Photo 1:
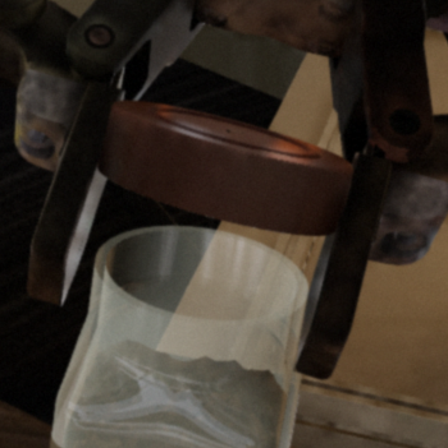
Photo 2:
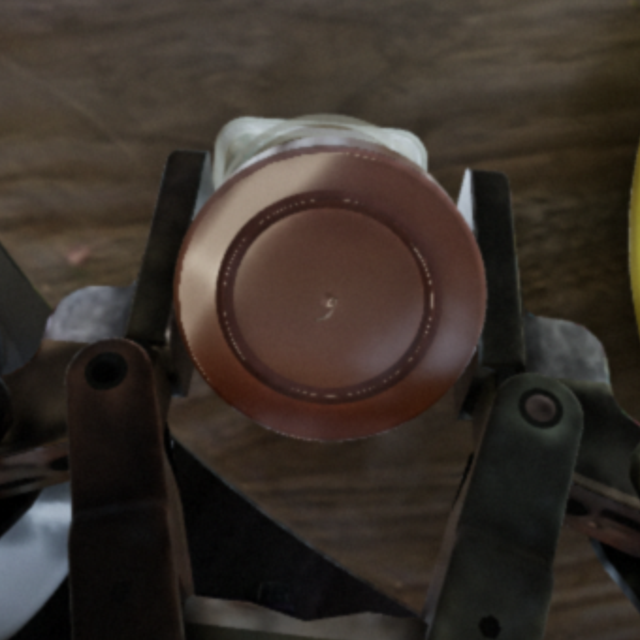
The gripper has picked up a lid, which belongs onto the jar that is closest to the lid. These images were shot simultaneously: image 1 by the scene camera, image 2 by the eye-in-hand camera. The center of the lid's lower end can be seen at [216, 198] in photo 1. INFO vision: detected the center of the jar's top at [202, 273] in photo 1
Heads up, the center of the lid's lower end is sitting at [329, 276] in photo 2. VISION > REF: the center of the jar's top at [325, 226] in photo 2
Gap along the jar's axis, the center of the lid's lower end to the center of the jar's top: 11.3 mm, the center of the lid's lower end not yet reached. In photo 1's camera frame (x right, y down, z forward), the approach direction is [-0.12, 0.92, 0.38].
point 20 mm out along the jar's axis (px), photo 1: [218, 171]
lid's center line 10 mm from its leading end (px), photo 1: [230, 145]
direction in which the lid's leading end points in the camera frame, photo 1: [-0.25, 0.96, 0.14]
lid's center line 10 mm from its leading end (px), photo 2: [328, 295]
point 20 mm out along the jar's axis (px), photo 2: [337, 223]
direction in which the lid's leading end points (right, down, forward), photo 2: [0.06, -0.22, 0.97]
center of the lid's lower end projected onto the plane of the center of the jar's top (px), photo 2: [323, 273]
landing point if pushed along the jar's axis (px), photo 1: [207, 254]
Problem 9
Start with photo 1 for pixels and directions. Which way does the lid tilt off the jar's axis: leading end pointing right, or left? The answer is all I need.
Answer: left
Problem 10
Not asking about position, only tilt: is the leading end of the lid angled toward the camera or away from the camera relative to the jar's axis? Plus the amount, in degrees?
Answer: toward, 15°
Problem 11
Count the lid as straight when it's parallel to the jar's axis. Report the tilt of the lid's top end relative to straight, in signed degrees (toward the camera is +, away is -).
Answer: -15°
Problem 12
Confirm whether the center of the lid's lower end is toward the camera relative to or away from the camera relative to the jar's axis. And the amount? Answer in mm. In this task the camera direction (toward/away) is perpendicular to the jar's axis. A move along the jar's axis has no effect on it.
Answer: away, 8 mm
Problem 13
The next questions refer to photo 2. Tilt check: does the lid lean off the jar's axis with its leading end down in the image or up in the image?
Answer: up
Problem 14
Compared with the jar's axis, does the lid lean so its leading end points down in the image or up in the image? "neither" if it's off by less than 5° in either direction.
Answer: up
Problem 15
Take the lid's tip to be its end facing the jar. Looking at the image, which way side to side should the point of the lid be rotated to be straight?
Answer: Left
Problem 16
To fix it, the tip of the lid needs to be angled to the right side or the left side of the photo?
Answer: It needs to be angled to the left side.
